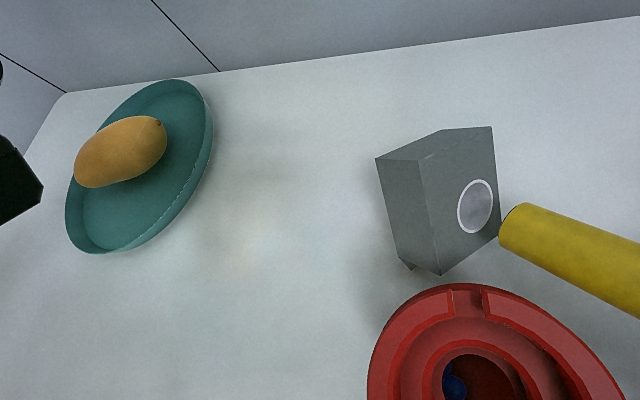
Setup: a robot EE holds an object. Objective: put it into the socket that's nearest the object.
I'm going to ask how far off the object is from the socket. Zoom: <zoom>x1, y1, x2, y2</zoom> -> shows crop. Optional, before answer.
<zoom>350, 90, 640, 380</zoom>
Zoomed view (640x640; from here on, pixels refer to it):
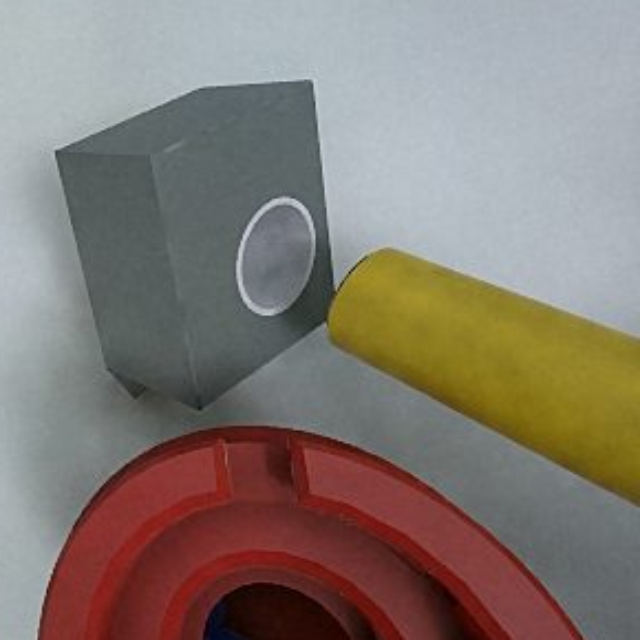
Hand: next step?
Swing the object's tail end 13° up in the image, pivoting on its leading end. Move the object 4.3 mm up in the image and 0.8 mm closer to the camera. Then push it straight in.
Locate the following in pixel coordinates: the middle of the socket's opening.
(277, 257)
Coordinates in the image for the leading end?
(362, 297)
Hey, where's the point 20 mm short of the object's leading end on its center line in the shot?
(490, 354)
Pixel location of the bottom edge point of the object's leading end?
(337, 347)
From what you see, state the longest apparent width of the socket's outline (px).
107
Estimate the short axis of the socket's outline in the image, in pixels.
67
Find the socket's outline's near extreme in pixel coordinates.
(243, 249)
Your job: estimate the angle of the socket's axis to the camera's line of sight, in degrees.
56
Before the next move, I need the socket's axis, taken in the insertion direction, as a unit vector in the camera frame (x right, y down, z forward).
[-0.46, -0.15, 0.88]
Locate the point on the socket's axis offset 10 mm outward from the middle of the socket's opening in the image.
(327, 266)
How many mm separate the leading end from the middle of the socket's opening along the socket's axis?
17.0 mm
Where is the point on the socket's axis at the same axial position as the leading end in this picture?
(366, 273)
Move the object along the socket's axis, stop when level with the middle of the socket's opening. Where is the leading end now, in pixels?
(275, 278)
